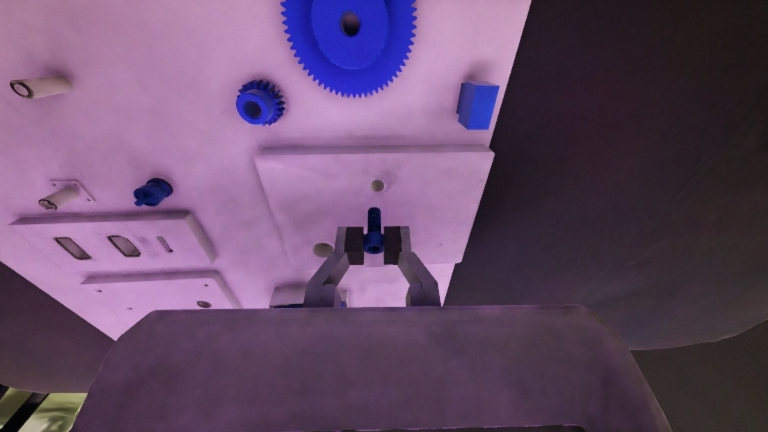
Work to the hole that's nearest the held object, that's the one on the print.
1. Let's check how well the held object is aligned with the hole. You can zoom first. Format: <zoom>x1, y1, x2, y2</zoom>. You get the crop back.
<zoom>320, 160, 420, 260</zoom>
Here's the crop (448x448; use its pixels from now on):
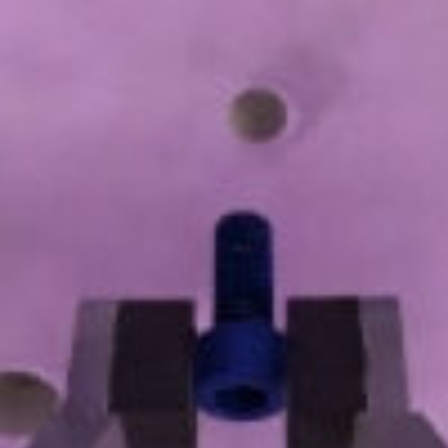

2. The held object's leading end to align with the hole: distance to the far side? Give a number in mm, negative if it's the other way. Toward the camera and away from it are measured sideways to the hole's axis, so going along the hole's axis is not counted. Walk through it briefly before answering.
Leading end at [243, 227], hole at [258, 116]
Gap along the axis ≈ 17.8 mm
Pushed straight in, it lands at [238, 159]
Its miss has a component of 41.9 px to the far side
Scale that way ≈ 5.64 px/mm
Offset = 41.9 / 5.64 = 7.4 mm
Final answer: -7.4

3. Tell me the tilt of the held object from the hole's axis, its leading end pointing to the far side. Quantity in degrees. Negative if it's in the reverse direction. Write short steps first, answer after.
Leading end at [243, 227]
20 mm back along its center line: [240, 347]
If it were straight, that would be at [249, 319]
The difference has a component of 30.5 px to the far side
At about 5.86 px/mm, that's 30.5 / 5.86 = 5.2 mm
Its back end leans asin(5.2 / 20) = 15° that way, so its leading end points to the near side
Final answer: -15

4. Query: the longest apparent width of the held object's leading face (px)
59

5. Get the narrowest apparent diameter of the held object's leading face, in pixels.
37

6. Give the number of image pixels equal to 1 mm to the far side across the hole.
5.8

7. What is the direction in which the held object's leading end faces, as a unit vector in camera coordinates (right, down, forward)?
[-0.01, -0.79, 0.61]
